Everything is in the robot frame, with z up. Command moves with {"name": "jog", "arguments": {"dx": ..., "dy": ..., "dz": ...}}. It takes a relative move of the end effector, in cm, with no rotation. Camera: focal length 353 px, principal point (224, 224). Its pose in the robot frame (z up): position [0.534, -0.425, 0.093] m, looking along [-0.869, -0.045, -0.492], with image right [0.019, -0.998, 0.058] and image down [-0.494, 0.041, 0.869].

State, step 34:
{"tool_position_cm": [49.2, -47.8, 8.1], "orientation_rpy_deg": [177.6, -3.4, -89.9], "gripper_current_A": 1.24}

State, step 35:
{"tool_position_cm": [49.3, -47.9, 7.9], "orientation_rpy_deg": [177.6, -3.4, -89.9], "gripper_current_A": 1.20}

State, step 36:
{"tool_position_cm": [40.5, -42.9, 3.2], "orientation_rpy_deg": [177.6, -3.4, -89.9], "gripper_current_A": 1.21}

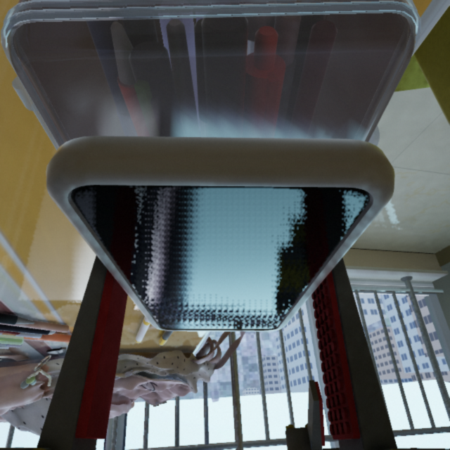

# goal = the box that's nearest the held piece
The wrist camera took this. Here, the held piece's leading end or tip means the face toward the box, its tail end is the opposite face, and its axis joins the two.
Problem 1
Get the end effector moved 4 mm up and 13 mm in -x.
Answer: {"name": "jog", "arguments": {"dx": -1.3, "dy": 0.0, "dz": 0.4}}

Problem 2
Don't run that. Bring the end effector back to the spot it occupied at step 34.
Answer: {"name": "jog", "arguments": {"dx": 8.7, "dy": -4.9, "dz": 4.9}}
